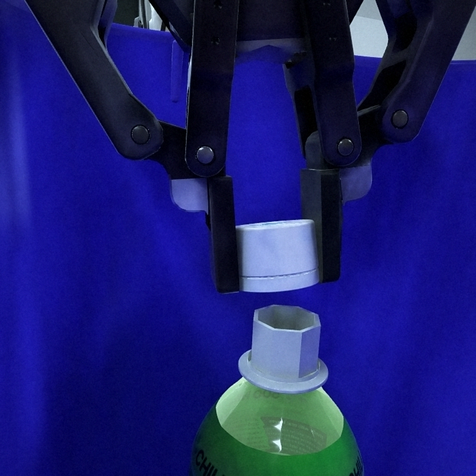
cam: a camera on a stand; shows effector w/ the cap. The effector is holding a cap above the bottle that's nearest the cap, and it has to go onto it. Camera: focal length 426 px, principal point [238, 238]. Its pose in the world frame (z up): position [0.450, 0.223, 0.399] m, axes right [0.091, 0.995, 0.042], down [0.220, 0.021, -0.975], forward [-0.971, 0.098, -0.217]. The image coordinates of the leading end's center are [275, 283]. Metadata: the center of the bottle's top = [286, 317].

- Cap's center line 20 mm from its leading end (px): [270, 225]
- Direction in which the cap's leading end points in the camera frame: [0.09, 0.99, 0.08]
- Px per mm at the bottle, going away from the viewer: 1.1
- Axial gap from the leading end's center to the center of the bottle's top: 13 mm
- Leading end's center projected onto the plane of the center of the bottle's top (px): [273, 317]
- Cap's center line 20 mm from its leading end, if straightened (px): [279, 226]

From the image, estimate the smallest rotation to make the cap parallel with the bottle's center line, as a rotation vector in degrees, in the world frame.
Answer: [-7, 9, 0]

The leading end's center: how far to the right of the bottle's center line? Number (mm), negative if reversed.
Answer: -5

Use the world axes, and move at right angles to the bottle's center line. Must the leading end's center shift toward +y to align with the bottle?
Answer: Yes

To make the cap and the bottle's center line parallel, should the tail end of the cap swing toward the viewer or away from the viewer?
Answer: Toward

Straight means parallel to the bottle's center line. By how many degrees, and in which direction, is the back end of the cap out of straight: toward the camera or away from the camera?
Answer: 7°, away from the camera
